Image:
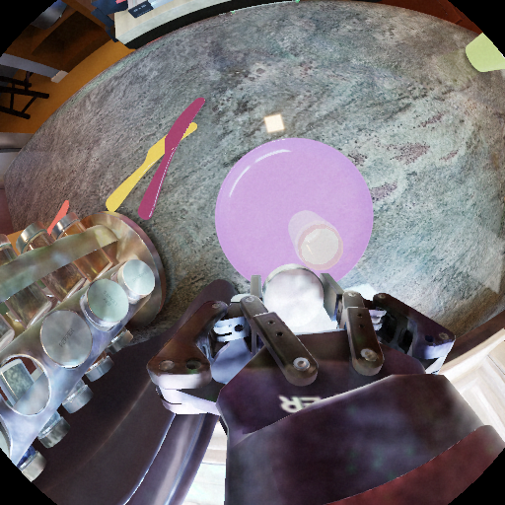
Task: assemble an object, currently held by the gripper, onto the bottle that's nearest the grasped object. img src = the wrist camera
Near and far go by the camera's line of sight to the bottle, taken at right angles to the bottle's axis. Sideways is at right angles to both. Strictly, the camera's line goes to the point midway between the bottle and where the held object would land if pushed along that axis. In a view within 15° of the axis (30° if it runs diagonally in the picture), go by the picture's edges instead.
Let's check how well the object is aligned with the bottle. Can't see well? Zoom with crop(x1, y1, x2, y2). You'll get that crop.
crop(210, 180, 390, 360)
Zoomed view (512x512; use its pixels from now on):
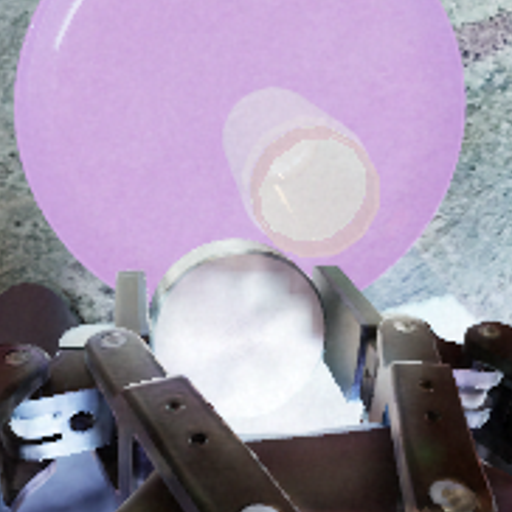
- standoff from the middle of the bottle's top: 27 mm

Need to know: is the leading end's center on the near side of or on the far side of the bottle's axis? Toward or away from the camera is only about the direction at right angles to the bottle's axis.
far side

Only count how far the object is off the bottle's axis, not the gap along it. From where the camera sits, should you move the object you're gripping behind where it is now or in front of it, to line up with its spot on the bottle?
In front

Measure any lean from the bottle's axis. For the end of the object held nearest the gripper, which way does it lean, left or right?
right
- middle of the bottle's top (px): x=318, y=197

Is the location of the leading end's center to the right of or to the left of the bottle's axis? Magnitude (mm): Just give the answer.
35 mm left
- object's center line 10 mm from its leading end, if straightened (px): x=235, y=340
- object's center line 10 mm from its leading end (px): x=238, y=333
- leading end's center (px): x=232, y=321

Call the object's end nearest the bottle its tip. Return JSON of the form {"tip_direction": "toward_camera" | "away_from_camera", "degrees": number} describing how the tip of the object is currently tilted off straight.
{"tip_direction": "away_from_camera", "degrees": 8.2}

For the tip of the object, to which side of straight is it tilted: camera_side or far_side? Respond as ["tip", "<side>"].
["tip", "far_side"]
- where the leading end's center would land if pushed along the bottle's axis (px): x=224, y=279
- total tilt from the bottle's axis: 11.5°
